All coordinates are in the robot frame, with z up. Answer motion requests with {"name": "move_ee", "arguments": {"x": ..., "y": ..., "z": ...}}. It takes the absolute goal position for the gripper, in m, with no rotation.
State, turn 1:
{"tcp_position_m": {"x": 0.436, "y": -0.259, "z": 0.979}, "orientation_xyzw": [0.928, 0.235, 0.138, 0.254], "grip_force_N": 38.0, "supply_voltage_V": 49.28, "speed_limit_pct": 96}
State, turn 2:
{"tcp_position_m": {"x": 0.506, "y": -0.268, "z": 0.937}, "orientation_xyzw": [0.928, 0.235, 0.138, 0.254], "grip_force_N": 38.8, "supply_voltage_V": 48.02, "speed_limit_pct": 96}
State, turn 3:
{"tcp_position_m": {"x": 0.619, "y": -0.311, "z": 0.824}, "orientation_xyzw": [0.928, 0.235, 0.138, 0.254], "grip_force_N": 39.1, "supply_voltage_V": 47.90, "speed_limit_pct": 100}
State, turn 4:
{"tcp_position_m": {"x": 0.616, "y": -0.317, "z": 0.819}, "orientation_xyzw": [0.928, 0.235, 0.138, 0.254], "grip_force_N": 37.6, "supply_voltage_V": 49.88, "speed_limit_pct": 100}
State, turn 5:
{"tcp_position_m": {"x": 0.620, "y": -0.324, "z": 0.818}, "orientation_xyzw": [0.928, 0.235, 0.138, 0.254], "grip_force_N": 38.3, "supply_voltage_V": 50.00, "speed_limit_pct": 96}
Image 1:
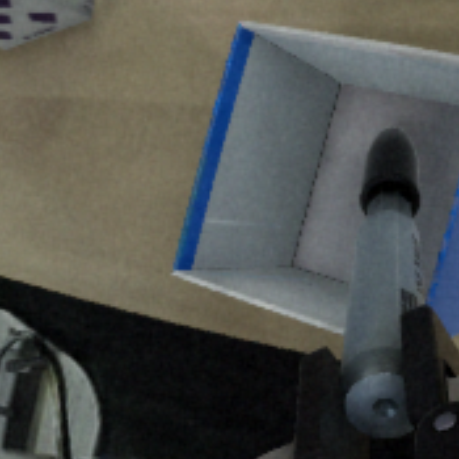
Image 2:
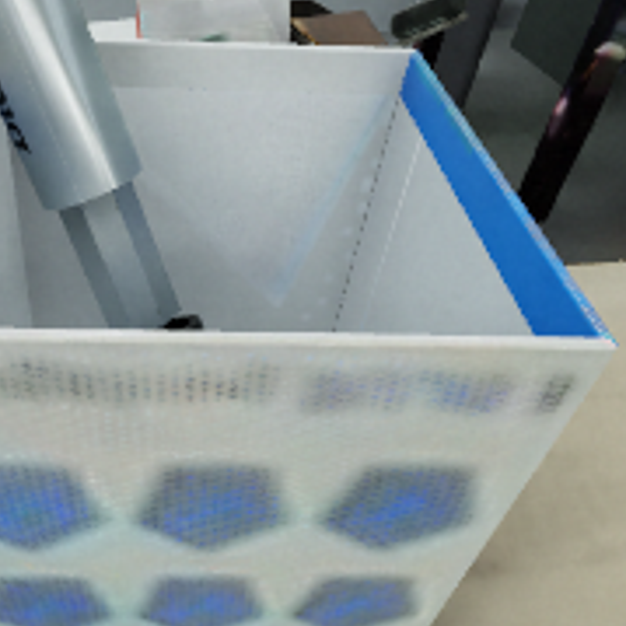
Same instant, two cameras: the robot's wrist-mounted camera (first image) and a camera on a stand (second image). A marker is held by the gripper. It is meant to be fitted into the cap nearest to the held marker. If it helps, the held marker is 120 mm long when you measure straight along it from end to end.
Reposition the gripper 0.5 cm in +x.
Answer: {"name": "move_ee", "arguments": {"x": 0.625, "y": -0.324, "z": 0.818}}
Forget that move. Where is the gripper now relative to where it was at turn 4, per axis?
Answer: {"x": 0.004, "y": -0.007, "z": -0.001}
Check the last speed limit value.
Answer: 96%
